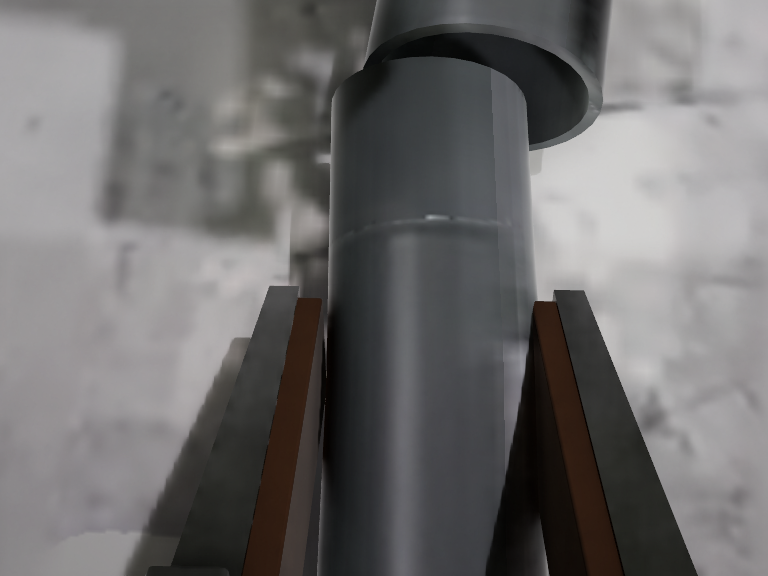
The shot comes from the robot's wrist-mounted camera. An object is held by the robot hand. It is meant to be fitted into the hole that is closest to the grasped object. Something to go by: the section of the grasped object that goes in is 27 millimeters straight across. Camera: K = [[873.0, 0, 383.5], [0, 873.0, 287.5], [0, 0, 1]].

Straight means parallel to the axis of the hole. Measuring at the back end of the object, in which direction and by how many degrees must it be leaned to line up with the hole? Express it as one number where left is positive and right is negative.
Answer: +8°

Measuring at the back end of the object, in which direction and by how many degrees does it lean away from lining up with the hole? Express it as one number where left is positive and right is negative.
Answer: -8°

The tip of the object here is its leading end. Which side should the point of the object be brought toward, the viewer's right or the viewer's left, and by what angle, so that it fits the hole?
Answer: The viewer's right, 8°

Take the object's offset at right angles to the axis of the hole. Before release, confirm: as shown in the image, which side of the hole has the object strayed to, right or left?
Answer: Left

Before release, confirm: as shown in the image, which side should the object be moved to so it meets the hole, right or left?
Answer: Right

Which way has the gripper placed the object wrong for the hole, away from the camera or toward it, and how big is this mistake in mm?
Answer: Away from the camera, 2 mm.
